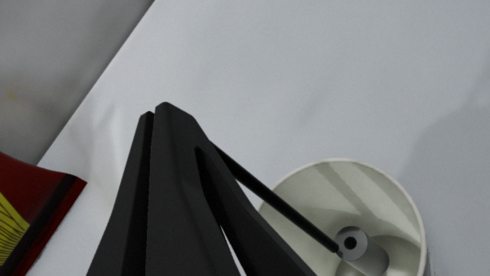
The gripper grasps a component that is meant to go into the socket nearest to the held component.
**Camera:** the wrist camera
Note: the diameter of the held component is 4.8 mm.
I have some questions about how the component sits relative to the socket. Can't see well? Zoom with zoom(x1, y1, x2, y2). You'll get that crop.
zoom(290, 176, 390, 276)
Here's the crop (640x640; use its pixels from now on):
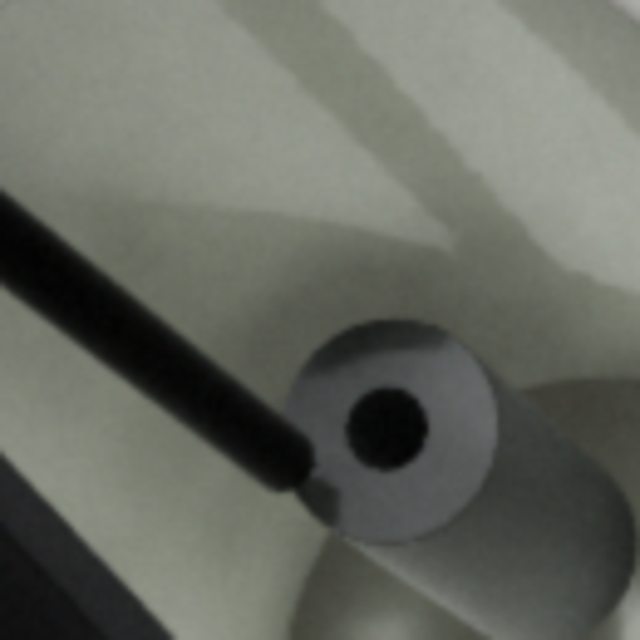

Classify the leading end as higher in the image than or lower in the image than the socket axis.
Lower

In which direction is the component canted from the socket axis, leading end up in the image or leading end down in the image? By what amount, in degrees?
4 degrees down

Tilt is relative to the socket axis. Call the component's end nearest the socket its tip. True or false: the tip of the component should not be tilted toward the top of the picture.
False

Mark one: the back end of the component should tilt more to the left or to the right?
right

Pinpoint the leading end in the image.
(282, 459)

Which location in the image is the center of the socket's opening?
(386, 428)

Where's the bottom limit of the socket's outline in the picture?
(391, 471)

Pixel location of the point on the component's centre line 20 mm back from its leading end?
(160, 363)

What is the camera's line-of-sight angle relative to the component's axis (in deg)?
30

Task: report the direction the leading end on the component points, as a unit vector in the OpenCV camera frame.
[0.53, 0.48, 0.70]

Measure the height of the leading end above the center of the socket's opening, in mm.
6.3

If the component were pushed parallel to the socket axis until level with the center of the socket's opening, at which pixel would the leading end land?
(314, 481)

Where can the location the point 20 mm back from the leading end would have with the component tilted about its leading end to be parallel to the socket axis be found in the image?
(172, 382)
